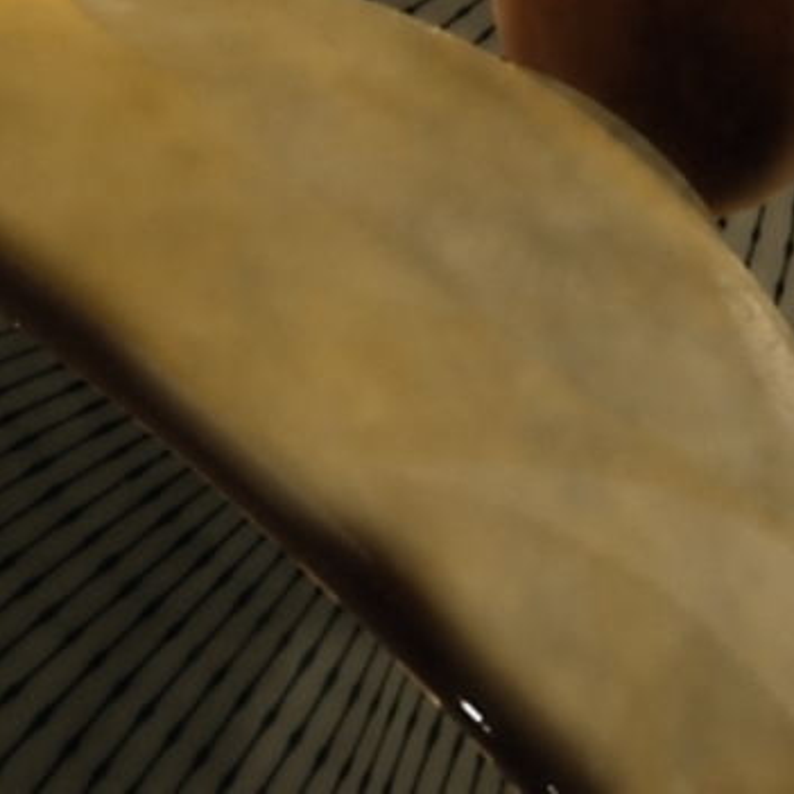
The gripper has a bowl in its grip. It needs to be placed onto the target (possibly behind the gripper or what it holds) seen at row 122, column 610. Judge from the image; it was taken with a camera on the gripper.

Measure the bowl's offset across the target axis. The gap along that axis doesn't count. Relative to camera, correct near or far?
Near
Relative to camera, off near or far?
Far
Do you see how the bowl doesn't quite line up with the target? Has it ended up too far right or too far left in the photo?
It's ended up too far left.
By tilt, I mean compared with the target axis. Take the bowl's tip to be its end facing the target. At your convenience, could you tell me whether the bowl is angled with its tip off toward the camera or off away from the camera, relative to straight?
Away
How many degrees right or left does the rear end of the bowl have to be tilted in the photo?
5.3° right.
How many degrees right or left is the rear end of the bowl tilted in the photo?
5.3° left.
